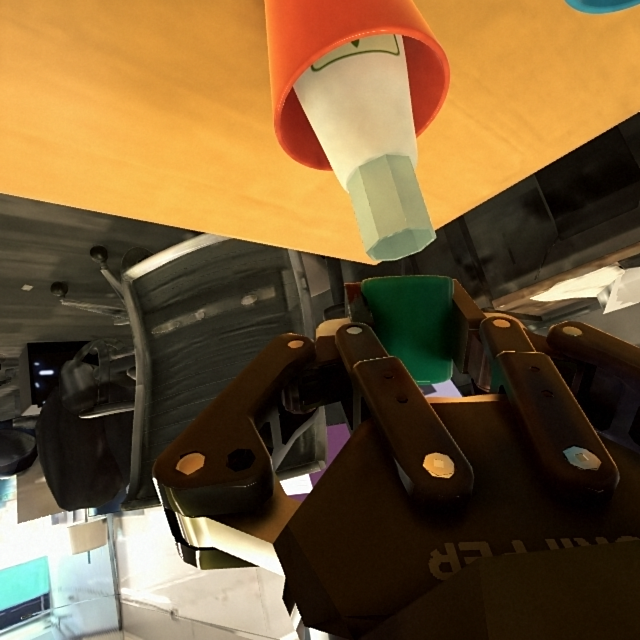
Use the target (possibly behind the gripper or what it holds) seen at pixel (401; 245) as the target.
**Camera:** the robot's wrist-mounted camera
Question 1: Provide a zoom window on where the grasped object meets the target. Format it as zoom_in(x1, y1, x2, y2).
zoom_in(270, 180, 520, 430)
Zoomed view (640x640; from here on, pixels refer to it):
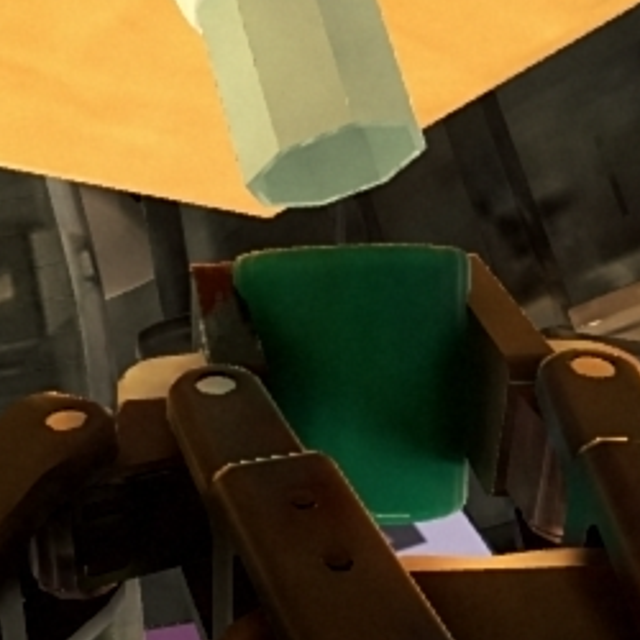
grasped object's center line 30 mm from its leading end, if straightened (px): [407, 445]
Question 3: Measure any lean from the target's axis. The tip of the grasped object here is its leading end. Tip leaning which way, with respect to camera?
Toward the camera.
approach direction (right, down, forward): [-0.22, -0.94, 0.27]
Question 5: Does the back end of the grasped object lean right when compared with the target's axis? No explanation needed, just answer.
no
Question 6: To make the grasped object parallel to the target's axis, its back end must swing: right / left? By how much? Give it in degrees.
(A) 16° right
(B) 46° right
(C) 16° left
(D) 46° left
A
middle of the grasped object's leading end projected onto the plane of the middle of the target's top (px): [321, 163]
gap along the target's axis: 15.0 mm
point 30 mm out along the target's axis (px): [391, 347]
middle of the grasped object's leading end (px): [348, 252]
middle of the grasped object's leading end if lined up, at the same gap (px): [363, 255]
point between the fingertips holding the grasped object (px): [328, 314]
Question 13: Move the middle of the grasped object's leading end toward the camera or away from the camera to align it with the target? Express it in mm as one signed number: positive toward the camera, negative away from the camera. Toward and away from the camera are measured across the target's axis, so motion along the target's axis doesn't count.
-3.4
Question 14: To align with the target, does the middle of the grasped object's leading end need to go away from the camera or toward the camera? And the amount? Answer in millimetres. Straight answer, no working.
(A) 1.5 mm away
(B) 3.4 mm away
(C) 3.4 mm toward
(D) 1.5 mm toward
B
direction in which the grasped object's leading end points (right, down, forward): [-0.02, -1.00, -0.03]
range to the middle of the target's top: 17.0 cm
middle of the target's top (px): [335, 167]
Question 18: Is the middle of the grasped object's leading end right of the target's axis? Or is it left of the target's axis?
left
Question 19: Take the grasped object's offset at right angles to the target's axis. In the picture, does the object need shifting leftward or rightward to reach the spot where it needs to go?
It needs shifting rightward.
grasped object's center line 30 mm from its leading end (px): [350, 452]
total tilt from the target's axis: 21°
